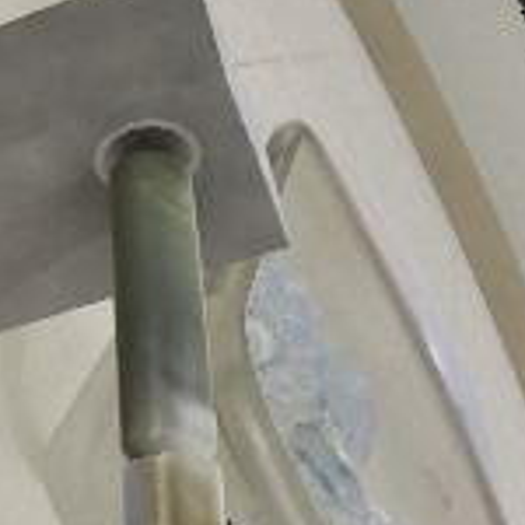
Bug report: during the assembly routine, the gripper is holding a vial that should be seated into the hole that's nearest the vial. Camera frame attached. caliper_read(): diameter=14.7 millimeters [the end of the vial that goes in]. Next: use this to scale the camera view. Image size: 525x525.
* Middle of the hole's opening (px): [147, 159]
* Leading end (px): [148, 173]
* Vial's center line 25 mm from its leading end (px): [158, 294]
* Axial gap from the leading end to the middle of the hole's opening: 1.3 mm
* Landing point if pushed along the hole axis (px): [147, 168]

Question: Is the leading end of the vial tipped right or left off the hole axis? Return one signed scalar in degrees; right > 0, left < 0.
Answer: 4

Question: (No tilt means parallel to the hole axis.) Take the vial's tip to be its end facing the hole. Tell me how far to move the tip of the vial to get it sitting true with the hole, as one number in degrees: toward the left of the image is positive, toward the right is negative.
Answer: 4°

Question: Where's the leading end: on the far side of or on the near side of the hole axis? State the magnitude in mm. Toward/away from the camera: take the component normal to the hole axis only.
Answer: 2.3 mm to the far side

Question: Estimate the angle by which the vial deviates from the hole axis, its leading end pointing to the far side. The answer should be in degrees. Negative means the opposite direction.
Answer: -6
